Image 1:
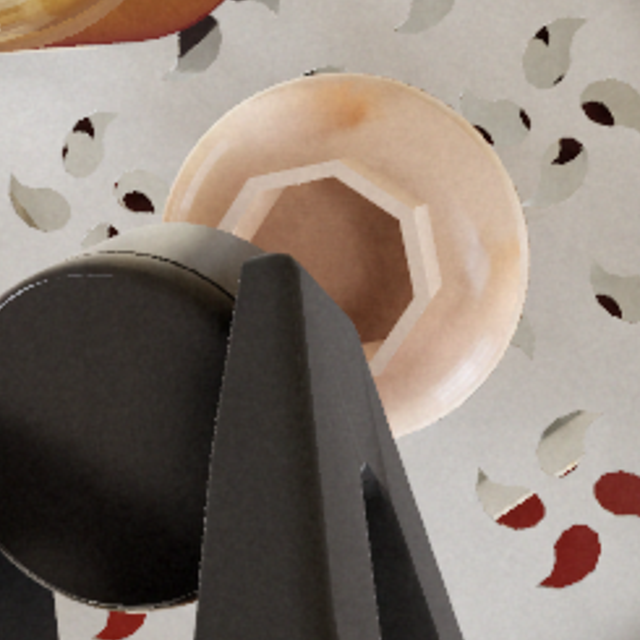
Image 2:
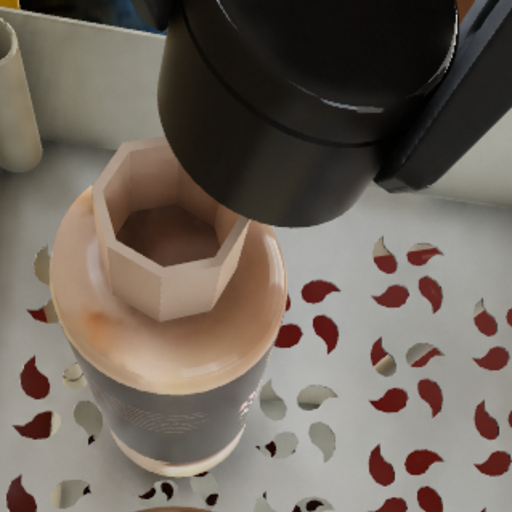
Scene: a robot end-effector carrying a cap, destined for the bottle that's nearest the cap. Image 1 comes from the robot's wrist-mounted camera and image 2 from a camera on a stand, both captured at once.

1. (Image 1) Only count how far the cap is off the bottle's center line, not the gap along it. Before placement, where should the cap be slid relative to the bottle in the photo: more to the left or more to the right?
It should be slid more to the right.
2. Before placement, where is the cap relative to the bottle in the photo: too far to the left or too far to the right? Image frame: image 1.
It's too far to the left.
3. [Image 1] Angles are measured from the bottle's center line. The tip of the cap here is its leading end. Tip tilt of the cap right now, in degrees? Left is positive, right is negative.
-7°
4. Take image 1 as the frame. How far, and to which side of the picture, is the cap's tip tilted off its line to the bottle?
7° to the right
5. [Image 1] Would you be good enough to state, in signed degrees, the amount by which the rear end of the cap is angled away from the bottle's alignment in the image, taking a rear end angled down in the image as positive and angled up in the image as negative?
+7°
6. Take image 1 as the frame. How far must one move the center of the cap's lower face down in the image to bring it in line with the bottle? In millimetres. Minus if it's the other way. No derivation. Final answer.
-7
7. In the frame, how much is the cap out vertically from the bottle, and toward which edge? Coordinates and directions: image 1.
7 mm, toward the bottom edge
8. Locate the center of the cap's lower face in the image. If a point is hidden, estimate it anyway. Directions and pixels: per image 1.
[185, 379]
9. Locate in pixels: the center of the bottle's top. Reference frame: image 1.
[314, 277]
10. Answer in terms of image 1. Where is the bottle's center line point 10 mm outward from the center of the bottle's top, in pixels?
[298, 288]
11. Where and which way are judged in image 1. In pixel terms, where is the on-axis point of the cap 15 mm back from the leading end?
[117, 434]
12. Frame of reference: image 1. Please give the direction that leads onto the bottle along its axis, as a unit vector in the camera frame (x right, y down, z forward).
[0.20, -0.14, 0.97]
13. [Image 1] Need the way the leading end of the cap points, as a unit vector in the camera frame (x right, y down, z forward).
[0.32, -0.24, 0.92]
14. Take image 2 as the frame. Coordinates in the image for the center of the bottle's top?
[172, 203]
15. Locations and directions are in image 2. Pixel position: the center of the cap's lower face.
[272, 119]
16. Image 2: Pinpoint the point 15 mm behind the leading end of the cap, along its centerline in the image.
[327, 15]
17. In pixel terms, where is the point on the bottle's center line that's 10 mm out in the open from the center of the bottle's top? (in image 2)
[175, 158]
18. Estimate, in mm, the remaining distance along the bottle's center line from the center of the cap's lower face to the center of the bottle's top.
19 mm
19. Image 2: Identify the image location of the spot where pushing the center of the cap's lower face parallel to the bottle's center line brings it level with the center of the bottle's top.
[248, 210]
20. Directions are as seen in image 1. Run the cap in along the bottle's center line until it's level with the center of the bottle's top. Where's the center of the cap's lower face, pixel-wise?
[228, 347]
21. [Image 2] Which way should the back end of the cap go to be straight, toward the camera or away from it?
Toward the camera, by 2°.
